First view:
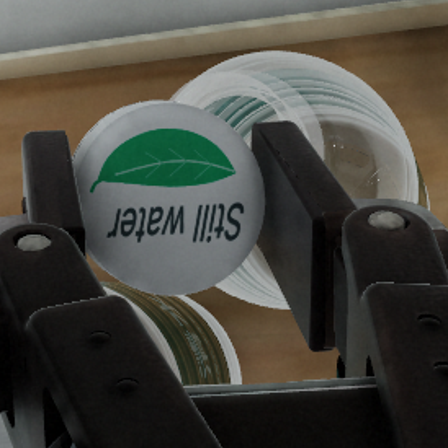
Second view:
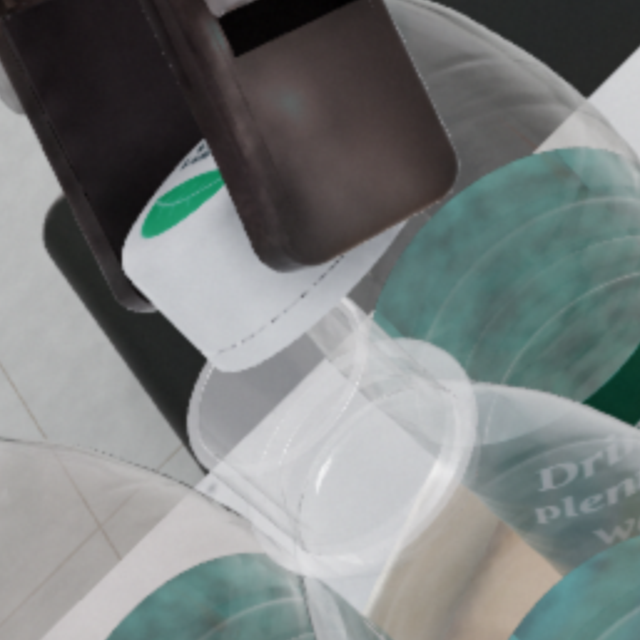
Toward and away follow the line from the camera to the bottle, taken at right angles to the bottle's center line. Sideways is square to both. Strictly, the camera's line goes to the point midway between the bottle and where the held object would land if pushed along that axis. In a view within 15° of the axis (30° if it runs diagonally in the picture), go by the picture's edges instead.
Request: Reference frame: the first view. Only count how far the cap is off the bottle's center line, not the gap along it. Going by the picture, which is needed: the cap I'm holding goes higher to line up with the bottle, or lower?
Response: higher

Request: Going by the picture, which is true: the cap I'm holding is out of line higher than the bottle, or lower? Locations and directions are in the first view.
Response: lower

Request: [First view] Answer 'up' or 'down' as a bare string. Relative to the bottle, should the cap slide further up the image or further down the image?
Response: up

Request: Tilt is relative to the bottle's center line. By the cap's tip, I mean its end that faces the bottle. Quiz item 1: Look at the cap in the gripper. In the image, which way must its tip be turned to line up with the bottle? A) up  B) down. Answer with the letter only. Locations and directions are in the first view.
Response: B

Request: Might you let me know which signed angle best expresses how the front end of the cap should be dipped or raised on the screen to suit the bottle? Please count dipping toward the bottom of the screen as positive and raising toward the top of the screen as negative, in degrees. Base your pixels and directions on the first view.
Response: +8°

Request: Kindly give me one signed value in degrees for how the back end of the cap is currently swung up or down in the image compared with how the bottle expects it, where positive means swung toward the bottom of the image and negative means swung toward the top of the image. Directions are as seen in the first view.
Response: +8°

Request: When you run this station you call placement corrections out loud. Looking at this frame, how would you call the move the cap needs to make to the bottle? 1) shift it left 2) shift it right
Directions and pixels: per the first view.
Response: 2

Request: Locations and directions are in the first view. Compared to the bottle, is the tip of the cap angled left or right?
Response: Left.

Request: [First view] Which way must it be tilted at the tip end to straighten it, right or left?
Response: right

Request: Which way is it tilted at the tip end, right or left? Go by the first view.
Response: left
